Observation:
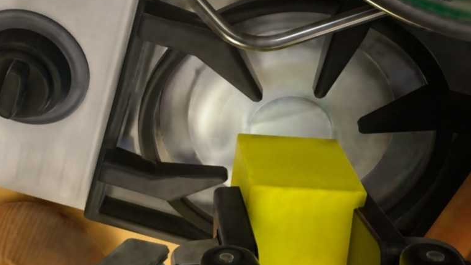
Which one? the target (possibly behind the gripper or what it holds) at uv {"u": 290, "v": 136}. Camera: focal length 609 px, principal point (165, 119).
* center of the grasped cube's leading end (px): (279, 178)
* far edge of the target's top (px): (293, 167)
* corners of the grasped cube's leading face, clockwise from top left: (237, 132), (337, 138), (319, 222), (225, 216)
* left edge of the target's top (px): (251, 140)
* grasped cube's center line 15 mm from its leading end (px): (289, 207)
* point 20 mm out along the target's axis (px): (294, 168)
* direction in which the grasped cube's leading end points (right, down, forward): [0.00, -0.43, 0.90]
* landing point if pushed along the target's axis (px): (273, 97)
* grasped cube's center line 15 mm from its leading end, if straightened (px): (282, 212)
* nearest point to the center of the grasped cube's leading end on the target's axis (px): (301, 222)

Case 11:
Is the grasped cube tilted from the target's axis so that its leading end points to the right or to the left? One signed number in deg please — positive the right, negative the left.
-7

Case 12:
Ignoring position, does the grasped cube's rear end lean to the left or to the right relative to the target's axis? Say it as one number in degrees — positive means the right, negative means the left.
7

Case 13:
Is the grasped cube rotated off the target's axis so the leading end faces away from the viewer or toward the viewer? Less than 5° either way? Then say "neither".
away

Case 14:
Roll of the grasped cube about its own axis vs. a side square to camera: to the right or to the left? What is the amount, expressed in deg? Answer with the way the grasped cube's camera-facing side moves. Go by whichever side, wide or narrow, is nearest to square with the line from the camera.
24° right

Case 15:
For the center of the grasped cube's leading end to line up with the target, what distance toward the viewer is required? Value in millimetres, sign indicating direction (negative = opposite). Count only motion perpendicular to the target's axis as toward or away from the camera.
-18

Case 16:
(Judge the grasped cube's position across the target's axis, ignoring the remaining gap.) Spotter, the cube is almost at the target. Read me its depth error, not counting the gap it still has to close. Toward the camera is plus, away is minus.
+18 mm

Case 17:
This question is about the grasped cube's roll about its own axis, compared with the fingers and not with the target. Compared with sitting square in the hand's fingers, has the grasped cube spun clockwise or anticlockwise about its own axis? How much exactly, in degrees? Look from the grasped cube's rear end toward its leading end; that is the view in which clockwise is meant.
5° clockwise
